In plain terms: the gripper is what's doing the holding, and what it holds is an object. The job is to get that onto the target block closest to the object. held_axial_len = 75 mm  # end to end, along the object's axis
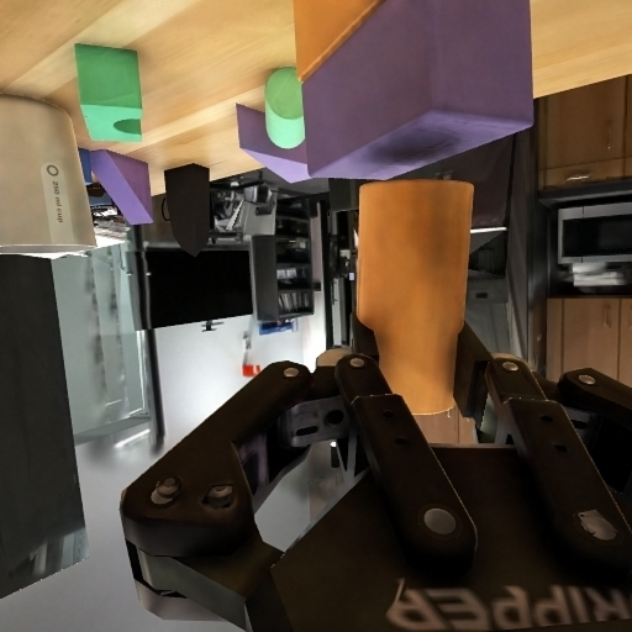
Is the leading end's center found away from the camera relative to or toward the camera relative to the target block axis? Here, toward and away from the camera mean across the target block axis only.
Toward
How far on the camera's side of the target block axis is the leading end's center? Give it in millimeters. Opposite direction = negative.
4.8
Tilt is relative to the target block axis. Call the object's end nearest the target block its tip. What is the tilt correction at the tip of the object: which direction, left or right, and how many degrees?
Left, 5.2°
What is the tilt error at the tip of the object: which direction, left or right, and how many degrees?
Right, 5.2°
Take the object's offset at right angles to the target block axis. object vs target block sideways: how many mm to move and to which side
3.8 mm, left
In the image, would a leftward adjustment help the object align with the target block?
Yes
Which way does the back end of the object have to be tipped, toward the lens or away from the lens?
Toward the lens
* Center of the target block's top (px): [403, 156]
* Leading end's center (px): [415, 185]
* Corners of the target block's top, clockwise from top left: [306, 177], [433, 112], [536, 126], [385, 181]
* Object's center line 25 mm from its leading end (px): [411, 259]
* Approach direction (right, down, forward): [-0.06, -0.99, -0.10]
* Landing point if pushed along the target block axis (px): [414, 151]
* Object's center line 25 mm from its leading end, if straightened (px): [418, 259]
